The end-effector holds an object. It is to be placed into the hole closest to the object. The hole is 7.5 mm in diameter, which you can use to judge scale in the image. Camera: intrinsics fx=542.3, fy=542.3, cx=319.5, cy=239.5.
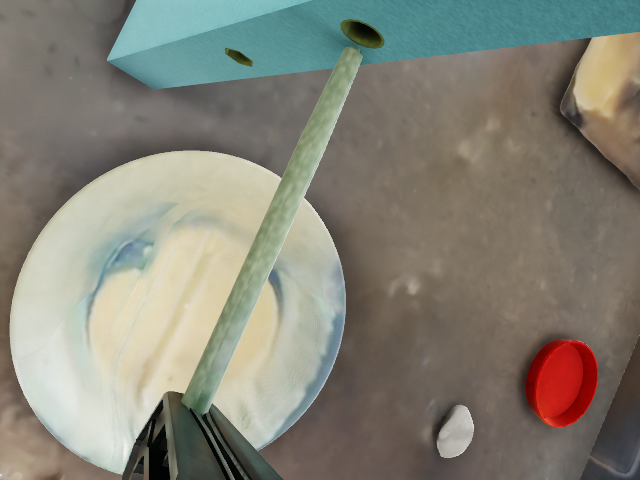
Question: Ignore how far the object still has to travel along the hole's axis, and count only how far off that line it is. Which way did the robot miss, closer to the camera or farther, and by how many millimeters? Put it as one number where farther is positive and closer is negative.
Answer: +6 mm
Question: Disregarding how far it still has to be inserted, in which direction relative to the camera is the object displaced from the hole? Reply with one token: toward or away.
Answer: away
